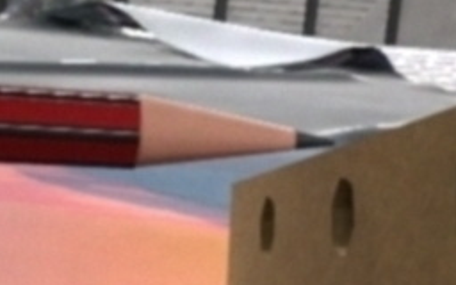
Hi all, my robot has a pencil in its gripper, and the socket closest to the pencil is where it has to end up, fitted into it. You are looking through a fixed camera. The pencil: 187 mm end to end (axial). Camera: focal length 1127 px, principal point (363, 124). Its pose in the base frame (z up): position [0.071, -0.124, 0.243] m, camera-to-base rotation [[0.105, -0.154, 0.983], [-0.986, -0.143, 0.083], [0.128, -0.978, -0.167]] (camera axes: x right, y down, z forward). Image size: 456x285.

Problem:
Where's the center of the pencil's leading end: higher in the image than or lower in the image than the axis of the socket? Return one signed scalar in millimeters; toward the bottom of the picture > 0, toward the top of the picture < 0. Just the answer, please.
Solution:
-7.1
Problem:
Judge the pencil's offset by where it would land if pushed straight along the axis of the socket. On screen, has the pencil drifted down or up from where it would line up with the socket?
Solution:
Up
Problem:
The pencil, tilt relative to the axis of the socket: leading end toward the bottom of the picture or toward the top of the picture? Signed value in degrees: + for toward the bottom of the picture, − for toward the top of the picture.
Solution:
-1
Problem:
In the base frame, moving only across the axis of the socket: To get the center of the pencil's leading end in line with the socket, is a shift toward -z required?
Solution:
Yes
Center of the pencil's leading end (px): (334, 142)
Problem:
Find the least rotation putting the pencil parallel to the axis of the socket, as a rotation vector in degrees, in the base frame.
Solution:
[1, 0, 0]
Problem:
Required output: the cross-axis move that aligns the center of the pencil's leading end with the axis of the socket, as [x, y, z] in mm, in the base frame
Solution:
[0.0, 0.0, -7.3]
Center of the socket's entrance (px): (342, 215)
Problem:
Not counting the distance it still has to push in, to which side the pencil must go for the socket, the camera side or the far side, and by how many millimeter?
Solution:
To the far side, 1.7 mm.
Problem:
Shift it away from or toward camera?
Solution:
Away
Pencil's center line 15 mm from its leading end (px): (179, 133)
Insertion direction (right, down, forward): [0.95, 0.07, 0.31]
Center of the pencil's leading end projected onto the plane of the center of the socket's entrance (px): (351, 143)
